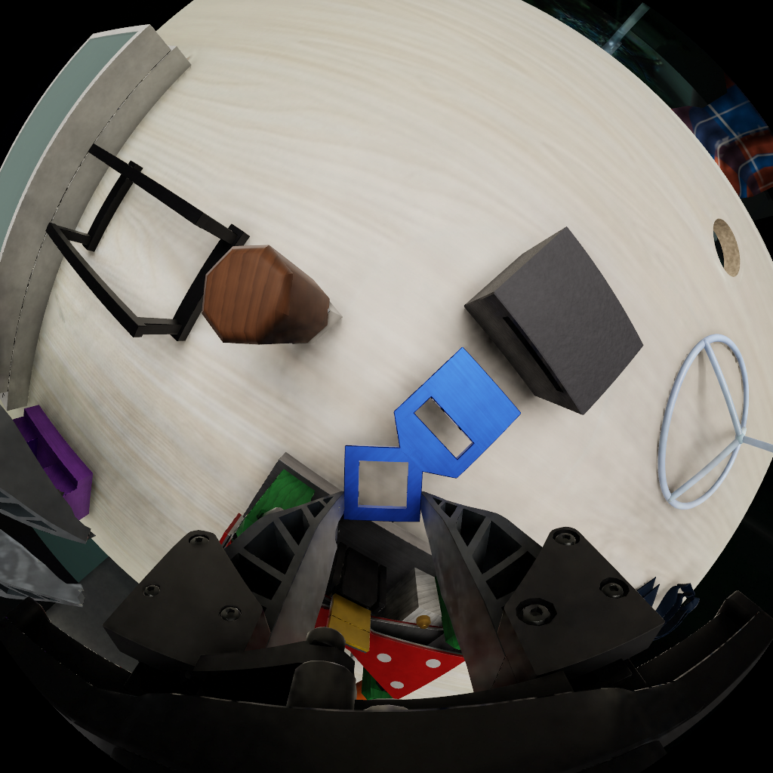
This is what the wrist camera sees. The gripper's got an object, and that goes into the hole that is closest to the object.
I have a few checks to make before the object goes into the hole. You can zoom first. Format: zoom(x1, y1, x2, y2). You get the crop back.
zoom(260, 230, 640, 610)
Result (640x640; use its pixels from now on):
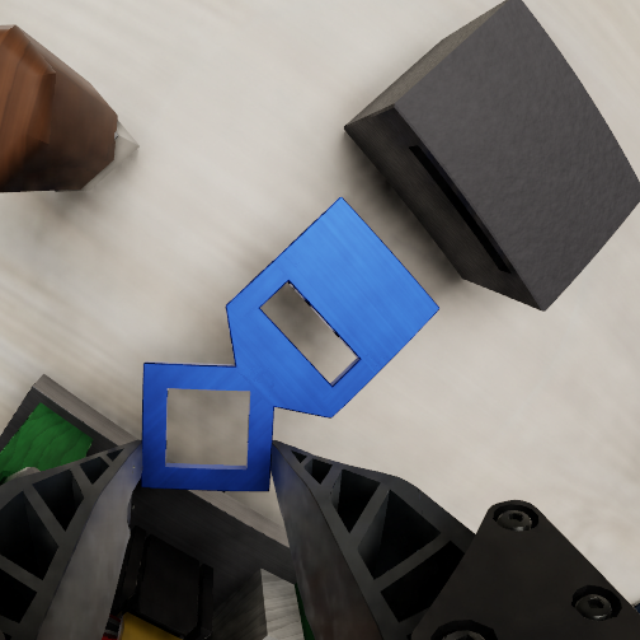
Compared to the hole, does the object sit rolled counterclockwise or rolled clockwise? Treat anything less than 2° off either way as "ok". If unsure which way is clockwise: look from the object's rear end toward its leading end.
counterclockwise
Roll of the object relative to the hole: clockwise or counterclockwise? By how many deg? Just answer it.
8° counterclockwise
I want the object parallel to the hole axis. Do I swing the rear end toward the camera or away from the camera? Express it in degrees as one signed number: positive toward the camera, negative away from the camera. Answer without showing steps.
-8
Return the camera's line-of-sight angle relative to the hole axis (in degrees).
72
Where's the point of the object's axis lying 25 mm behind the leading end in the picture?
(311, 331)
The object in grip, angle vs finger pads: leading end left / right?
right
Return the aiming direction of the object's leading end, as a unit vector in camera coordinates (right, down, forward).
[0.73, -0.68, 0.04]
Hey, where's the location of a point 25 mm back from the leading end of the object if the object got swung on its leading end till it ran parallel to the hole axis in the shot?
(307, 328)
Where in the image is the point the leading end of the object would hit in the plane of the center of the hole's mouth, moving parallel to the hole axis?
(448, 198)
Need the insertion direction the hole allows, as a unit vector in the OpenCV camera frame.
[0.74, -0.66, -0.10]
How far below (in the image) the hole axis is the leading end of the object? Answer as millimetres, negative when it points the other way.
-4.3
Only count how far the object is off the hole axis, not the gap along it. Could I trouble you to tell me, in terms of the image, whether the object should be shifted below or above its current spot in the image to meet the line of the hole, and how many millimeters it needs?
Below, 4.3 mm
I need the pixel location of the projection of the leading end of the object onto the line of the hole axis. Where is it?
(404, 266)
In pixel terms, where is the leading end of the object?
(390, 253)
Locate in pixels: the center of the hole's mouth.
(462, 211)
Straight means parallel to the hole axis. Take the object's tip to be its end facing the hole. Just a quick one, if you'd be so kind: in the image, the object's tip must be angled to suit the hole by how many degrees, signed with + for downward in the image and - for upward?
+3°
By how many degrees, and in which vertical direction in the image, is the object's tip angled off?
3° up
